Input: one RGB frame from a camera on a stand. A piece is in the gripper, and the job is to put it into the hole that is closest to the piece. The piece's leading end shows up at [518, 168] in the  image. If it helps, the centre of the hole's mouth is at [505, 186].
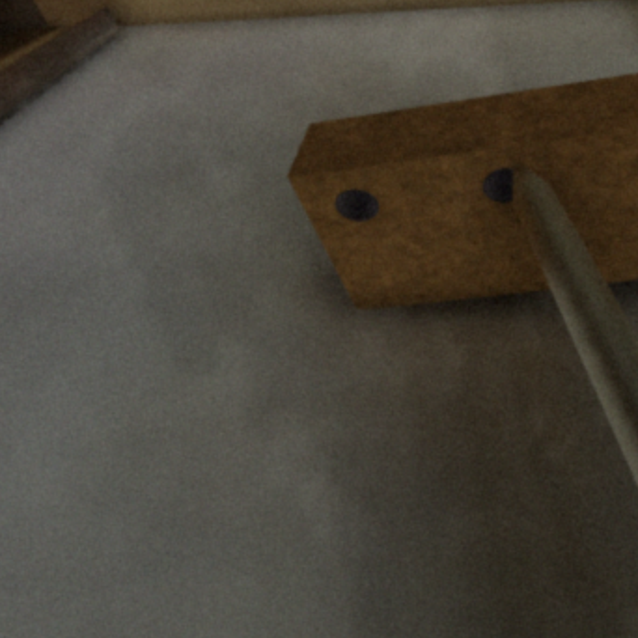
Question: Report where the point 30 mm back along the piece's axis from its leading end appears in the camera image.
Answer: [592, 312]
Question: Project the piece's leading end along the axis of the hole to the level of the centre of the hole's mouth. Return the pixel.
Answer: [517, 162]
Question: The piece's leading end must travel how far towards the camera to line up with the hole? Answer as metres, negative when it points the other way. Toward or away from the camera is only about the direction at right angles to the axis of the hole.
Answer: -0.0048
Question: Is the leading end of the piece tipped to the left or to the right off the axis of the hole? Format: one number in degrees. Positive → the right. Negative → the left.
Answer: -11
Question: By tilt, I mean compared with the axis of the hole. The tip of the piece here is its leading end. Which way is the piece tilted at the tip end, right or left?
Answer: Left
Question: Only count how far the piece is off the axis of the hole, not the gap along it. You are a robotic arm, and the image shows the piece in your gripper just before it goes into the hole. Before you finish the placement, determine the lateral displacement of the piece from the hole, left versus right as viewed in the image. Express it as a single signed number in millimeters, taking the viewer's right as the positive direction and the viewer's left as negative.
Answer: +2.6 mm
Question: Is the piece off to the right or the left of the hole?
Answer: It's off to the right.
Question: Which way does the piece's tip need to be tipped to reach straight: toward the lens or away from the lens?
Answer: Toward the lens, by 2°.
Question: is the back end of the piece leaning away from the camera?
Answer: no
